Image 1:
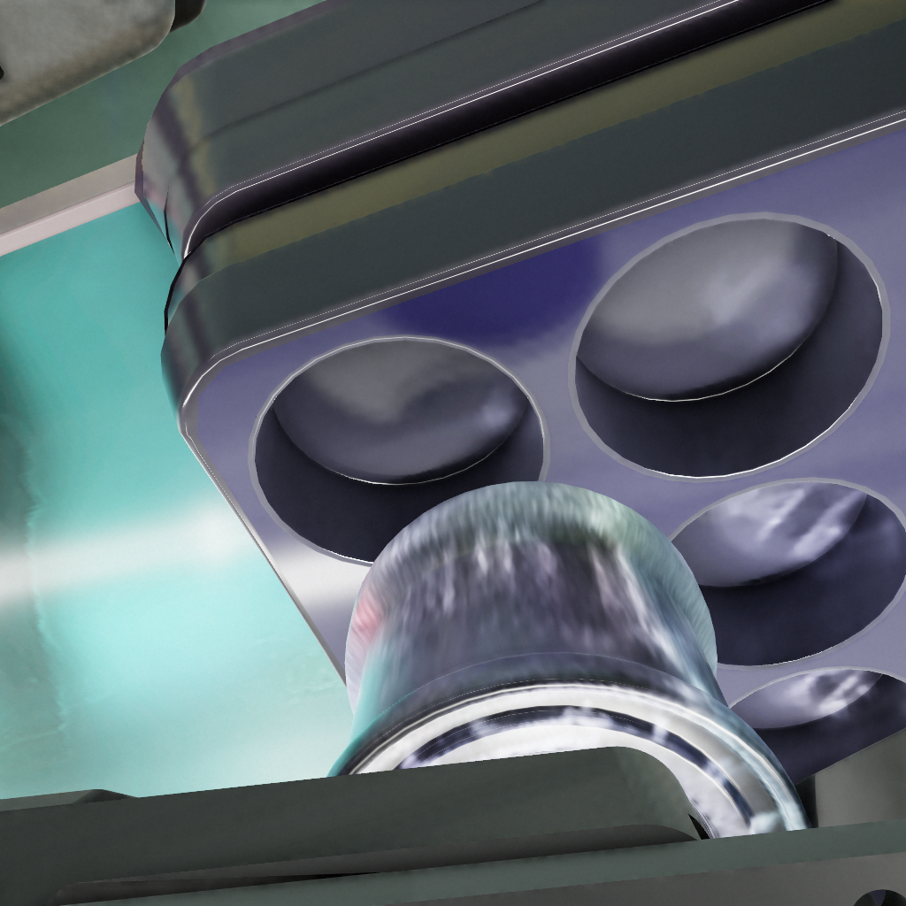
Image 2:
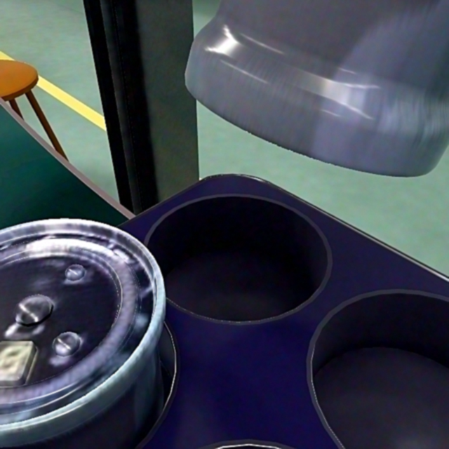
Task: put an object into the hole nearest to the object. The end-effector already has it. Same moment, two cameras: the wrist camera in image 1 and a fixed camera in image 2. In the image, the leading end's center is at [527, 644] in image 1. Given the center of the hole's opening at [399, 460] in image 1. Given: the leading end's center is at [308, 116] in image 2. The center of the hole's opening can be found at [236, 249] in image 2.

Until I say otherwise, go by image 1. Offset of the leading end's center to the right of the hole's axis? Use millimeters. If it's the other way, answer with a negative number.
27

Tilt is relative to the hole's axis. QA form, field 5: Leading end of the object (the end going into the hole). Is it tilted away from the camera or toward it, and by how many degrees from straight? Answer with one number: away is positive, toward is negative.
19°

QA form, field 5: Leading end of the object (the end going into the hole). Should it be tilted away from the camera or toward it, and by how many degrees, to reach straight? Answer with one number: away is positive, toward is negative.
-19°

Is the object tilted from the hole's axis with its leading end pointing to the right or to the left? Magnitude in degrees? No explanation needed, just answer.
right, 1°

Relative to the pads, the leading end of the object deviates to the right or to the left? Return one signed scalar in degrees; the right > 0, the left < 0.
0

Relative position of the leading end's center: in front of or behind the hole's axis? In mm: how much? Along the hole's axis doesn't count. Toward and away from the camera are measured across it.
in front, 7 mm

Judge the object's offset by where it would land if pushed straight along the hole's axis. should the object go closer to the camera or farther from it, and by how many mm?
farther from the camera, 7 mm
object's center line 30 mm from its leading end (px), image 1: [537, 730]
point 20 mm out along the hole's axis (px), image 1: [398, 512]
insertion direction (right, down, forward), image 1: [-0.03, -0.61, 0.79]
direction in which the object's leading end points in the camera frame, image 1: [0.01, -0.33, 0.94]
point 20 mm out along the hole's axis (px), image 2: [237, 211]
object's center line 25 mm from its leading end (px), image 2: [345, 21]
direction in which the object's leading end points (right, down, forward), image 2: [-0.28, 0.83, 0.49]
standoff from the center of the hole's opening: 70 mm
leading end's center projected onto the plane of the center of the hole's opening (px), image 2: [285, 287]
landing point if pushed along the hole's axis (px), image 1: [504, 433]

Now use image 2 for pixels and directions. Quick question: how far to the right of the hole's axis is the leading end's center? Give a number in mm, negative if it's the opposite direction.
20

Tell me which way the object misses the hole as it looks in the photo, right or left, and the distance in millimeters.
Right, 20 millimeters
